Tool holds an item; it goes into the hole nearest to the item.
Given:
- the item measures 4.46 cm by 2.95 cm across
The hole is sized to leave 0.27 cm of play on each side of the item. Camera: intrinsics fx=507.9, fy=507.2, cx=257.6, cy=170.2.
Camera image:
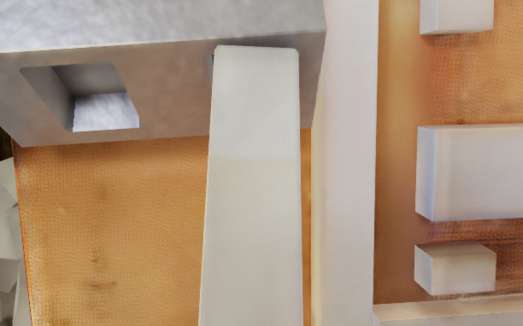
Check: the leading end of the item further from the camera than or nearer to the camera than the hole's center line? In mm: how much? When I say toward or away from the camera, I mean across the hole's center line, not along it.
nearer, 10.4 mm
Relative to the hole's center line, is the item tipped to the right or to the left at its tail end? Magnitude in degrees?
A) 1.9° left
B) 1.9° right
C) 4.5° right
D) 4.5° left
D
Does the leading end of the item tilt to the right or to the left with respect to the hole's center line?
right
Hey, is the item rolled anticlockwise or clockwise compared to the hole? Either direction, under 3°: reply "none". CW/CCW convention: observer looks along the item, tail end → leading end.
clockwise
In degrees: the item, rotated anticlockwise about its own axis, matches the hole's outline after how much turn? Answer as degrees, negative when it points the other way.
4.5
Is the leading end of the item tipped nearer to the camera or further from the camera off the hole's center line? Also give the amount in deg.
nearer, 1.2°
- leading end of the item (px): (254, 79)
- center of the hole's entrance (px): (255, 89)
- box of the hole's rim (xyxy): [205, 49, 300, 122]
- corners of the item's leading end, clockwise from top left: (215, 42), (298, 46), (285, 108), (217, 105)
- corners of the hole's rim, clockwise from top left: (205, 55), (300, 49), (295, 117), (218, 122)
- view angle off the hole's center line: 57.3°
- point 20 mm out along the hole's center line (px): (258, 133)
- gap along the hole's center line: 1.7 mm
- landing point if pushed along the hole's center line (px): (253, 75)
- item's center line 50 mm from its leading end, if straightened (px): (262, 199)
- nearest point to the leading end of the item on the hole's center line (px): (255, 93)
